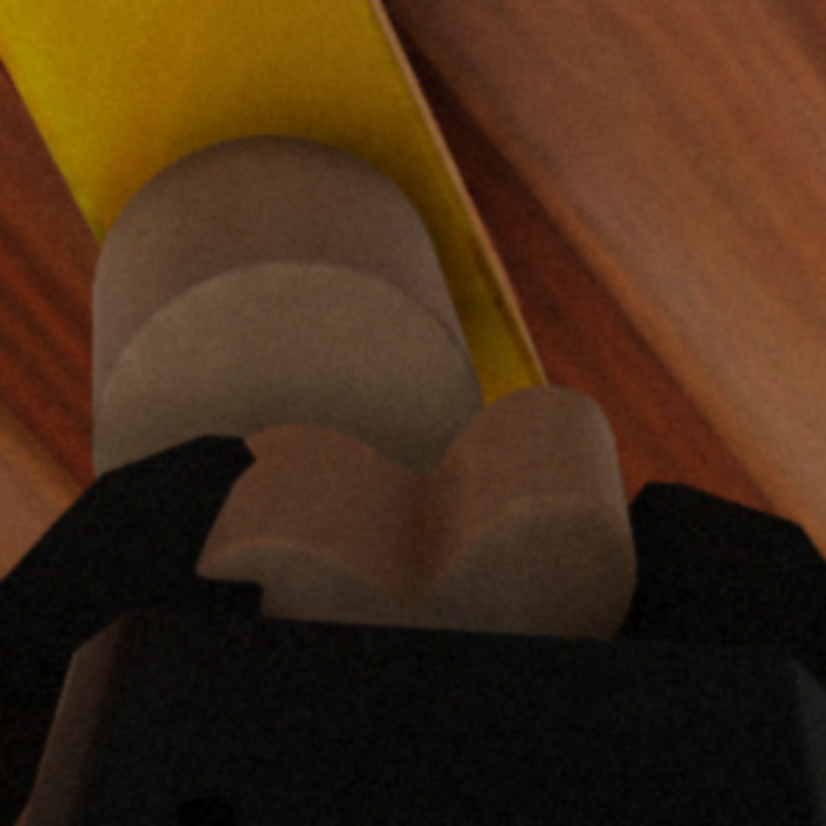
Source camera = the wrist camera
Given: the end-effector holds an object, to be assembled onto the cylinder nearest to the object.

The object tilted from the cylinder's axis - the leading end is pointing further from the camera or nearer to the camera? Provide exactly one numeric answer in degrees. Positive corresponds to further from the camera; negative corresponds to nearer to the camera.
10.4

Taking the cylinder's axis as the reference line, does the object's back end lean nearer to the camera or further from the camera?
nearer
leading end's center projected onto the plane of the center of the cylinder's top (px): [417, 482]

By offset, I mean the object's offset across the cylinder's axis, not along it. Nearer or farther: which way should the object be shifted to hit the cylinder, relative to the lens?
Nearer

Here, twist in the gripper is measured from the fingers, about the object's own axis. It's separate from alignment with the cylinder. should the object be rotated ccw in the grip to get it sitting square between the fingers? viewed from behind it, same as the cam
no

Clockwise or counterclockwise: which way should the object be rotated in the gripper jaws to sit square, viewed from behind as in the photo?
Clockwise
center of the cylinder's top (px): [292, 444]

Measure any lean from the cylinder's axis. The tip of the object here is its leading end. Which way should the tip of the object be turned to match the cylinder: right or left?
Left

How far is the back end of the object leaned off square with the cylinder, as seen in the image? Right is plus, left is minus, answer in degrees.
-6.1°
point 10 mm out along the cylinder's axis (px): [302, 505]
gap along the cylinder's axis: 17 mm
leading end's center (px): [445, 588]
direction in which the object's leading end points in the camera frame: [-0.05, -0.21, 0.98]
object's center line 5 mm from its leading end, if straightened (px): [454, 624]
